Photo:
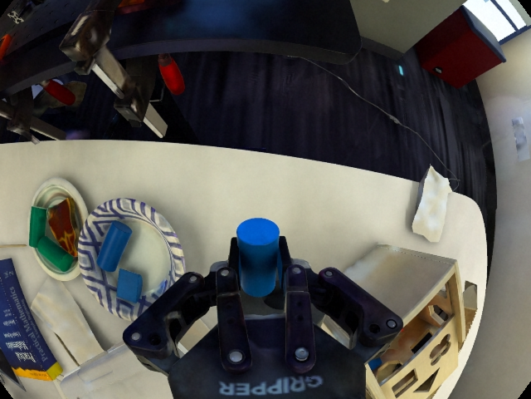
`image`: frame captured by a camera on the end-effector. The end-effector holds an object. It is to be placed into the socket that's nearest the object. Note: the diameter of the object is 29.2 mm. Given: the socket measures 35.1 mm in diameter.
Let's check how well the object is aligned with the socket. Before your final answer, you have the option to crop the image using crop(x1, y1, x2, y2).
crop(180, 220, 340, 380)
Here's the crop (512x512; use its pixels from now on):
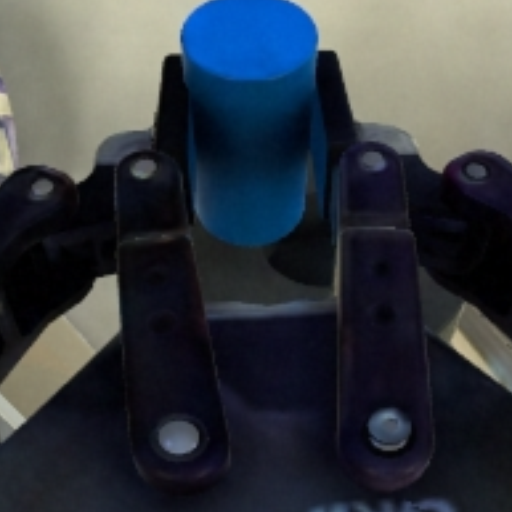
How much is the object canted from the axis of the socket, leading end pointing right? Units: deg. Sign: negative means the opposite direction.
-1
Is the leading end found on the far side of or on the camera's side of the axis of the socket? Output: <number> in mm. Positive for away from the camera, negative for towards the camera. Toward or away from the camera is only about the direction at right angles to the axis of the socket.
-1.4
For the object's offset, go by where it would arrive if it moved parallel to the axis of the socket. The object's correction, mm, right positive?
20.0 mm
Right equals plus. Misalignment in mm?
-20.0 mm
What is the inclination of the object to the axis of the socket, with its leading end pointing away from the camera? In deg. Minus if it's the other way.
+5
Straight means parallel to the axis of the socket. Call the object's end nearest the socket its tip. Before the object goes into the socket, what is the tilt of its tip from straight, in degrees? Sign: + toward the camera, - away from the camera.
-5°
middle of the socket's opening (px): [321, 237]
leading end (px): [249, 202]
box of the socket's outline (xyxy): [260, 192, 382, 286]
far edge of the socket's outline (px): [320, 192]
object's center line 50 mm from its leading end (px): [249, 66]
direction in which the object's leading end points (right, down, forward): [-0.02, 0.85, 0.53]
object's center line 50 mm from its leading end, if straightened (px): [245, 54]
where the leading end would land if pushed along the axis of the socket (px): [251, 239]
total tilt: 5°
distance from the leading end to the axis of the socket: 20.0 mm
